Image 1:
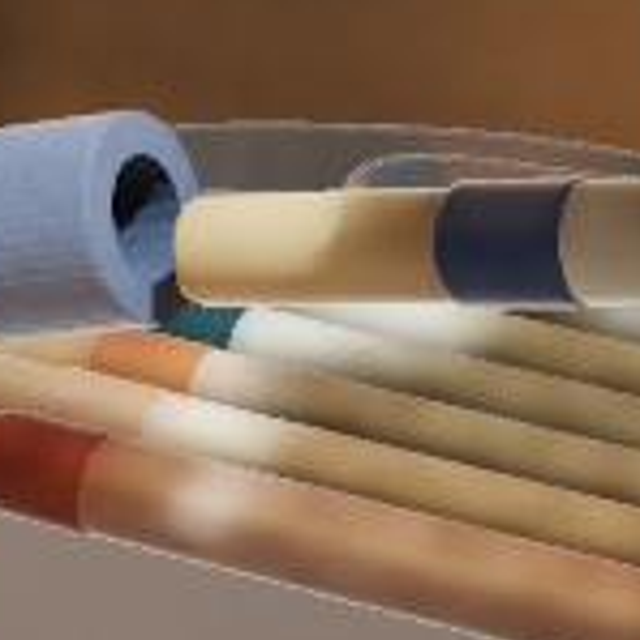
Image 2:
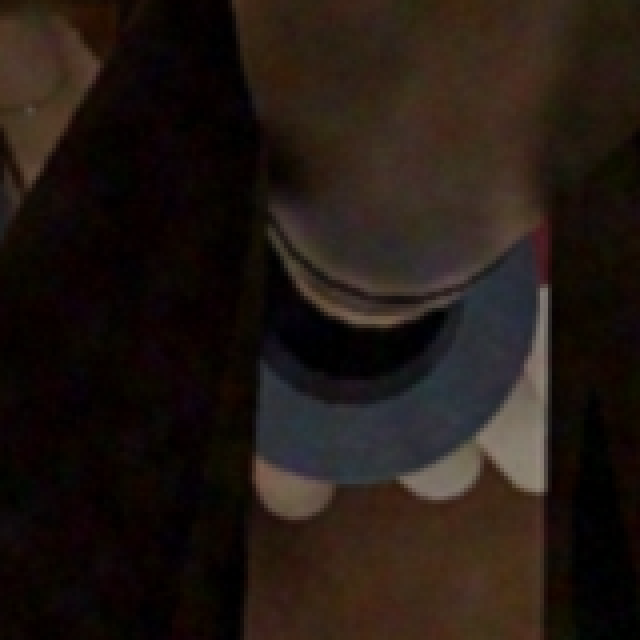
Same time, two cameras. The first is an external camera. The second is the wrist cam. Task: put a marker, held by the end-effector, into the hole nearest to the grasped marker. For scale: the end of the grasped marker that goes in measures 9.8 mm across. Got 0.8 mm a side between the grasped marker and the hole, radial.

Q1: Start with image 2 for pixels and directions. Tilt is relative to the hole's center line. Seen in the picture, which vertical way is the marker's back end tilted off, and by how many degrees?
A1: Up, 5°
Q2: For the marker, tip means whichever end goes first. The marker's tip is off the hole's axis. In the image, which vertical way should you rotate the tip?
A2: Up
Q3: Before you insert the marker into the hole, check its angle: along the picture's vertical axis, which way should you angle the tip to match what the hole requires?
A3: Up
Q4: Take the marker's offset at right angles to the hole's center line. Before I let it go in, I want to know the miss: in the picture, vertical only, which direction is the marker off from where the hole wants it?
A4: Up
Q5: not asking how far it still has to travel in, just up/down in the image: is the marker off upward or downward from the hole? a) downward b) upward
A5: b
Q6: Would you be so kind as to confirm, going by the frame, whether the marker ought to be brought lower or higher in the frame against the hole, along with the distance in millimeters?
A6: Lower, 3.3 mm
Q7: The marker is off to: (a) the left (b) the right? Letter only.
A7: b
